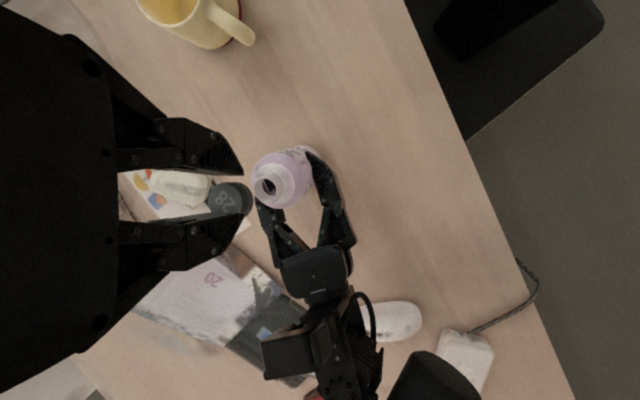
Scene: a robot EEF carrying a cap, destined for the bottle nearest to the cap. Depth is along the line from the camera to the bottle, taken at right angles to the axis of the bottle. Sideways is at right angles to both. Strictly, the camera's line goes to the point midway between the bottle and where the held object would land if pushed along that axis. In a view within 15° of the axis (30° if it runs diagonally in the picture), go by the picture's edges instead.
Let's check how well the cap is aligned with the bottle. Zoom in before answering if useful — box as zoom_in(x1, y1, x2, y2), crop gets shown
zoom_in(200, 140, 310, 250)
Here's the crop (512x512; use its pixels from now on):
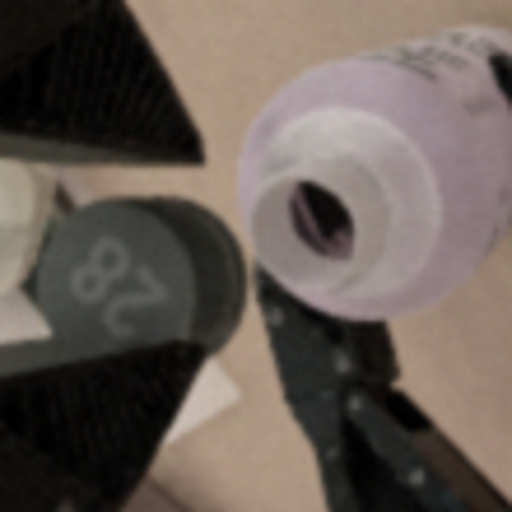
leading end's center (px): (170, 282)
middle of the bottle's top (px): (304, 233)
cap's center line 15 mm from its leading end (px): (121, 286)
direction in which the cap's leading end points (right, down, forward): [0.20, -0.04, 0.98]
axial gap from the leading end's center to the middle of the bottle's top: 31 mm
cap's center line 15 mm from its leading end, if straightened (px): (127, 308)
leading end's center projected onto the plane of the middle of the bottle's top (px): (243, 240)
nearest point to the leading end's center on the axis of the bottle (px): (240, 275)
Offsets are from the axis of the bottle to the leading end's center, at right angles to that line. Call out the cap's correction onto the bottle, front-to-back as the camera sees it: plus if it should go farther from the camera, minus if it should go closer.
-12 mm
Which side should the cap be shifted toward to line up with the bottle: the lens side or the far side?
the lens side
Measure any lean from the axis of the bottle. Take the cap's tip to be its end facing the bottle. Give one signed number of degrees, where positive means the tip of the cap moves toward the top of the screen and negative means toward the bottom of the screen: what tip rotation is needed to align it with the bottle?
13
